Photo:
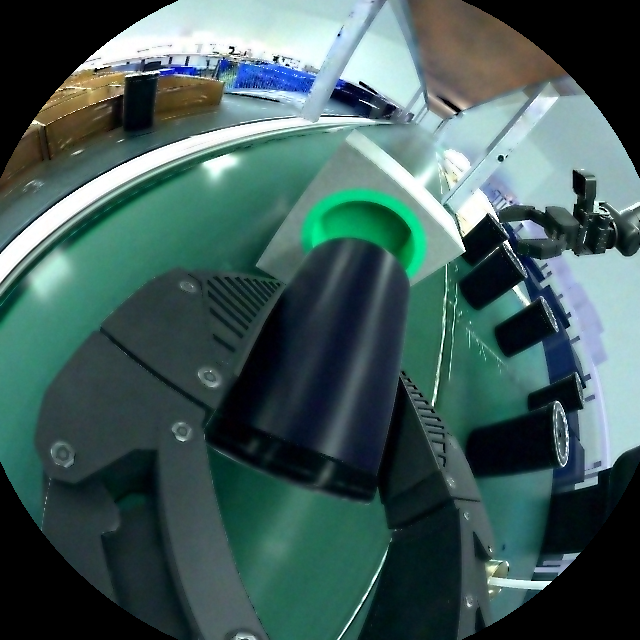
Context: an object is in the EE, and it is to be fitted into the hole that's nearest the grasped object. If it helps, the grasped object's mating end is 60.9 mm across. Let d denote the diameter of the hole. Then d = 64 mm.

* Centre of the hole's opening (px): (362, 247)
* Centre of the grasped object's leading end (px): (354, 285)
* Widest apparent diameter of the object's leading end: 112 px
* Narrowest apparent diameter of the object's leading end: 84 px
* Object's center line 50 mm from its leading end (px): (325, 363)
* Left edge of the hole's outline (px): (311, 239)
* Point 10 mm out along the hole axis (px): (360, 257)
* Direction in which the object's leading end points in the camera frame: [0.32, -0.73, 0.60]

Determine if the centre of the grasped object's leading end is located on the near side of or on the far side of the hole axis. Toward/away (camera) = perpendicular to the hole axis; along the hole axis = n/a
Far side

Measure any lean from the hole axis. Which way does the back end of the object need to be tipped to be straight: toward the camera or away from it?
The back end needs to be tipped away from the camera.

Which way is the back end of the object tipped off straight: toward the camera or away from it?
The back end is tipped toward the camera.

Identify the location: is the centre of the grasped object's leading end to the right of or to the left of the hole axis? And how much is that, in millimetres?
Left, 0.9 mm

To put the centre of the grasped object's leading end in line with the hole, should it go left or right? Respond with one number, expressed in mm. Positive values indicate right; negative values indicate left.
0.9

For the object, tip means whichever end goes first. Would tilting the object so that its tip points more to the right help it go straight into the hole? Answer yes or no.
no

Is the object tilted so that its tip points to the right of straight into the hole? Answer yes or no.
yes
